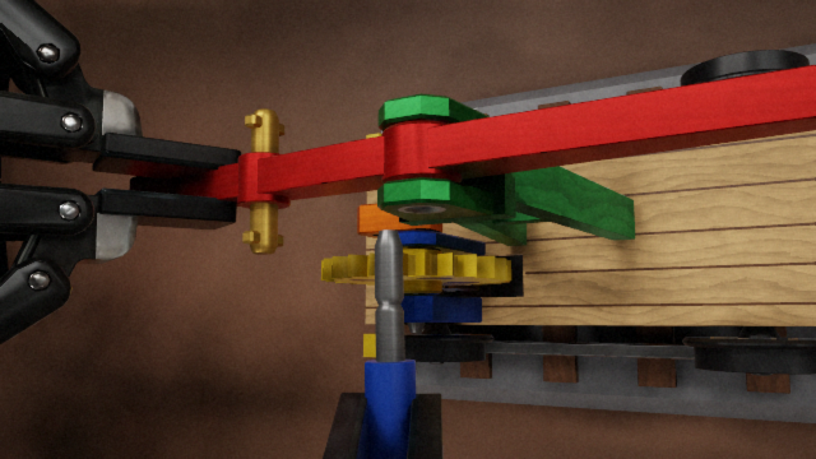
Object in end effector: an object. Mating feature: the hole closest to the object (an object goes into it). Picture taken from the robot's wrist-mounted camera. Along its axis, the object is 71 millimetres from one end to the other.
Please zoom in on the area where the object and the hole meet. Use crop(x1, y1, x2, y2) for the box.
crop(280, 190, 470, 380)
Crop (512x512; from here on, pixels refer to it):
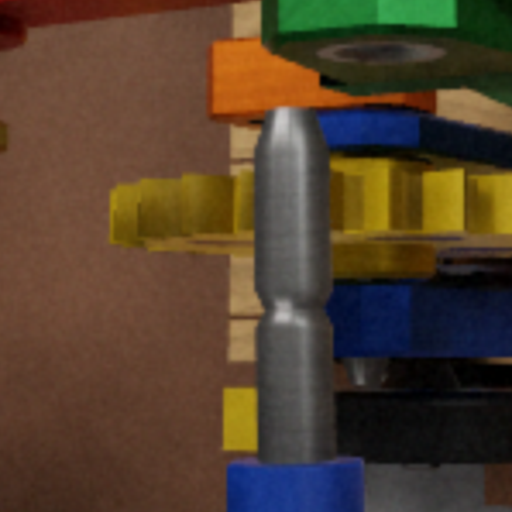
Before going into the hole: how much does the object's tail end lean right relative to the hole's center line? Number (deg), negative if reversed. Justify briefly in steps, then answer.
Leading end at [290, 110]
30 mm back along its center line: [296, 444]
If it were straight, that would be at [290, 444]
The difference has a component of 5.8 px right
At about 11.24 px/mm, that's 5.8 / 11.24 = 0.5 mm
Its tail end leans asin(0.5 / 30) = 1° that way, so its leading end points left
So: 1
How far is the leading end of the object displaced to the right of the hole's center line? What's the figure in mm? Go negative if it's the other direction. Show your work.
Leading end at [290, 110], hole at [381, 51]
Gap along the axis ≈ 5.7 mm
Pushed straight in, it lands at [290, 48]
Its miss has a component of 90.2 px left
Scale that way ≈ 10.87 px/mm
Offset = 90.2 / 10.87 = 8.3 mm
So: -8.3
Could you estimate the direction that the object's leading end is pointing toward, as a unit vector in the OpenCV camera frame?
[-0.02, -0.99, 0.12]
